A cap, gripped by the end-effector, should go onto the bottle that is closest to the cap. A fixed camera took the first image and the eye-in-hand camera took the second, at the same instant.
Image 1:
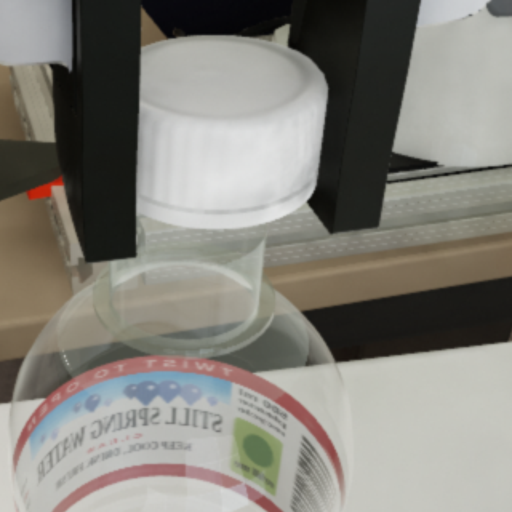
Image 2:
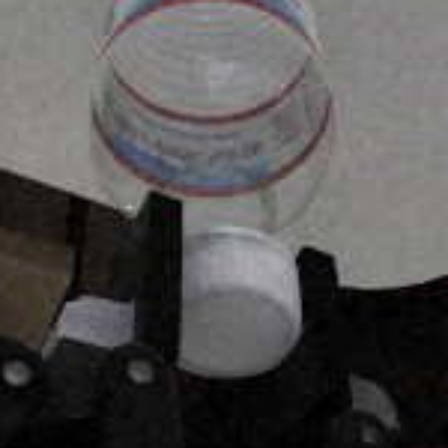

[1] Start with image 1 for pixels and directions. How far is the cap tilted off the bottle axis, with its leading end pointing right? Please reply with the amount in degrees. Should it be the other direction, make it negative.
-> -1
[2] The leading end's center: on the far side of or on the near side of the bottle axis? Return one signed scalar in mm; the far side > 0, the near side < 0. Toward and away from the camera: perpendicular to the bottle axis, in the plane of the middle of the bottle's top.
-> -7
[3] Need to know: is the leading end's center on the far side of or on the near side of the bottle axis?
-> near side
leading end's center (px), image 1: [210, 172]
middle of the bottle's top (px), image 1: [183, 291]
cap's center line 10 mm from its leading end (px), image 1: [215, 106]
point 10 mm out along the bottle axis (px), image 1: [185, 240]
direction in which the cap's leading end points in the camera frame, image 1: [0.04, 0.78, 0.62]
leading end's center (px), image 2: [224, 278]
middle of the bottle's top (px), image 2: [211, 214]
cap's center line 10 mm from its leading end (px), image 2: [225, 316]
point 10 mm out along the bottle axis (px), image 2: [212, 245]
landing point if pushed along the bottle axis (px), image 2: [222, 190]
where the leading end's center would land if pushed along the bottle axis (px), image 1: [201, 319]
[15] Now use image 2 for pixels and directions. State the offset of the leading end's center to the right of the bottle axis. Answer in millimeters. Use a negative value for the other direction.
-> 2
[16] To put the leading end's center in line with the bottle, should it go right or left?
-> left
